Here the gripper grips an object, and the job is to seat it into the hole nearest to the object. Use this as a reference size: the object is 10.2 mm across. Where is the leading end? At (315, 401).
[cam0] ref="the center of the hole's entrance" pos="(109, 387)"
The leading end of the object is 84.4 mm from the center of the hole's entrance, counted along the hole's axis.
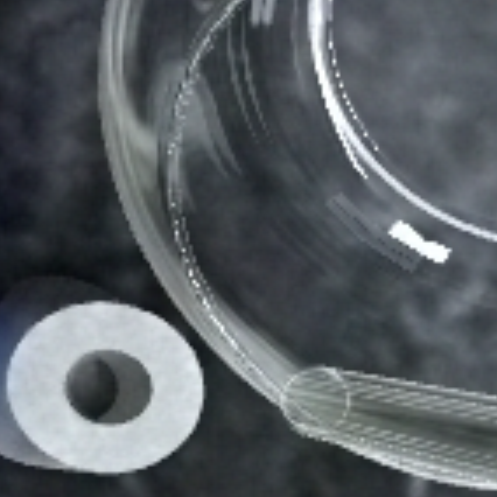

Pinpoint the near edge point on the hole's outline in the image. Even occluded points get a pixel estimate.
(64, 386)

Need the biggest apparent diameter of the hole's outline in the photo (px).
88 px

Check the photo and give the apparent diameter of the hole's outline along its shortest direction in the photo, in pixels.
76 px

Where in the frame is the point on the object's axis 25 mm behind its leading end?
(385, 416)

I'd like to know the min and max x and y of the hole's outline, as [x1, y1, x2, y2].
[64, 349, 152, 425]

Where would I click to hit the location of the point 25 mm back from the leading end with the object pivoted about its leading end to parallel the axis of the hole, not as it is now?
(394, 403)

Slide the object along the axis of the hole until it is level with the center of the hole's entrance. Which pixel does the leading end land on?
(111, 396)

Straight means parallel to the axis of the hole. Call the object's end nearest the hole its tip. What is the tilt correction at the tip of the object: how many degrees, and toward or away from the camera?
3° toward the camera

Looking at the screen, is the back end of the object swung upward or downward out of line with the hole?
downward
